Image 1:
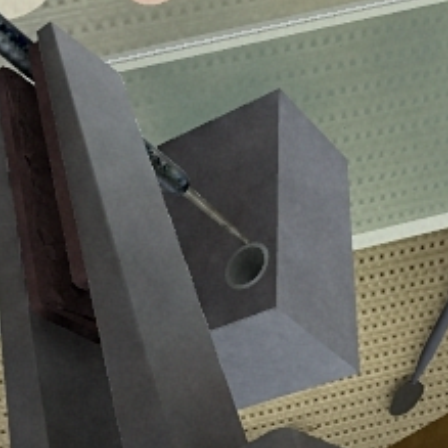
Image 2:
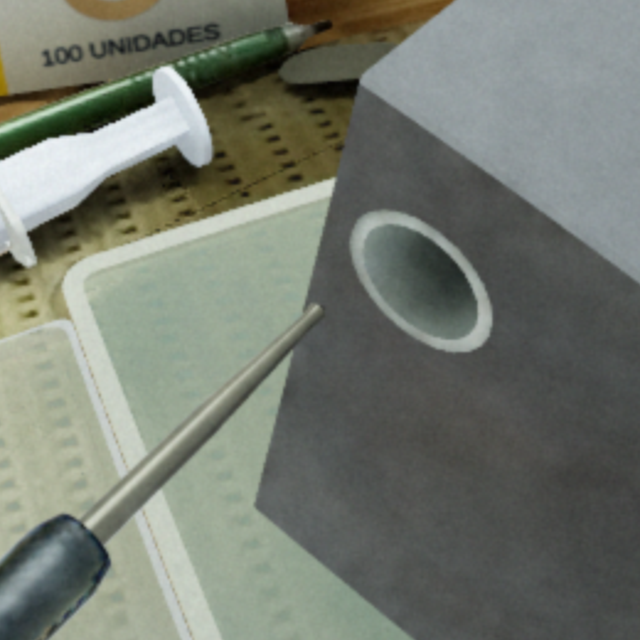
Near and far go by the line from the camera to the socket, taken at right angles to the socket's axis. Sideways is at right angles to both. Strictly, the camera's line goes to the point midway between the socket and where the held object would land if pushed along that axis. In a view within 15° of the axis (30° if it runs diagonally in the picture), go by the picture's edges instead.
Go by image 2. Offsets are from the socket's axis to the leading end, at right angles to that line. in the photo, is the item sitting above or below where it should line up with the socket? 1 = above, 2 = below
1

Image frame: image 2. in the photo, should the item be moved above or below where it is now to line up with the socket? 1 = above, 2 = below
2

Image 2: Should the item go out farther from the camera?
No
